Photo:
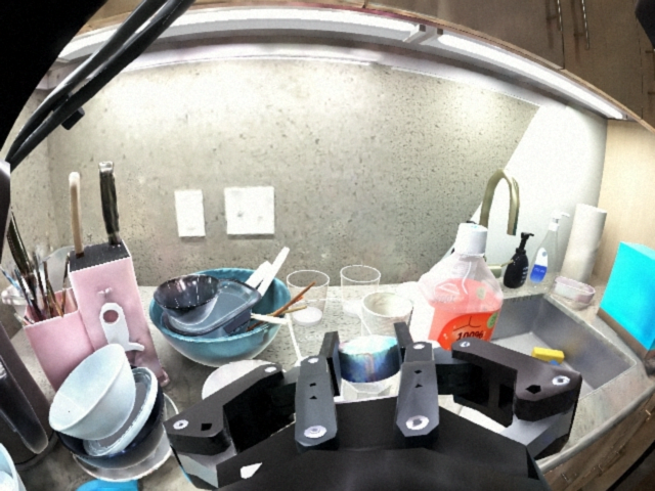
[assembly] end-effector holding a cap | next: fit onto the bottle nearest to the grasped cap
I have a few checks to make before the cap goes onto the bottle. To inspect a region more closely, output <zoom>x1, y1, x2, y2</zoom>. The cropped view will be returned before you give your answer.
<zoom>320, 320, 430, 430</zoom>
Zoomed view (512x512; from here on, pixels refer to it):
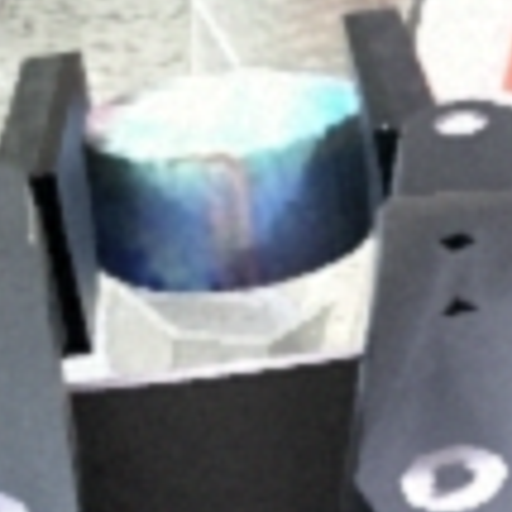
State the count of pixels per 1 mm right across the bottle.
8.2
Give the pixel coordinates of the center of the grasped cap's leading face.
(233, 235)
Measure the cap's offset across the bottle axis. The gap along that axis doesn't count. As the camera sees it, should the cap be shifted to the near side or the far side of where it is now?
the far side
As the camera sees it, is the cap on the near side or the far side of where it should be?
the near side
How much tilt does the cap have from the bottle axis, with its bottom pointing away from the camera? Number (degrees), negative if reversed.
-20
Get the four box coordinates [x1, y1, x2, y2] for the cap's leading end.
[90, 183, 377, 296]
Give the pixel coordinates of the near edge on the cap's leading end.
(209, 295)
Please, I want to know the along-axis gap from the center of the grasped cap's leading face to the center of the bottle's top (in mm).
8.2
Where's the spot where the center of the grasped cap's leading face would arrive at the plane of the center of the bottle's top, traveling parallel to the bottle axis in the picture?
(225, 284)
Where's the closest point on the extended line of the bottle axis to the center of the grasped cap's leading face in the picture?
(231, 215)
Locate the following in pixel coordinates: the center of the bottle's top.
(223, 264)
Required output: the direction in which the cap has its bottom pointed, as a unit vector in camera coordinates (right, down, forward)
[0.14, 0.99, -0.04]
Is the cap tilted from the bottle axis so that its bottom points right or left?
Right
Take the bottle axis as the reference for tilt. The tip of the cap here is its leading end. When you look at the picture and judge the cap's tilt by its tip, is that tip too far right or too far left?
The tip is too far right.
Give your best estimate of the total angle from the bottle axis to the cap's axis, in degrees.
24
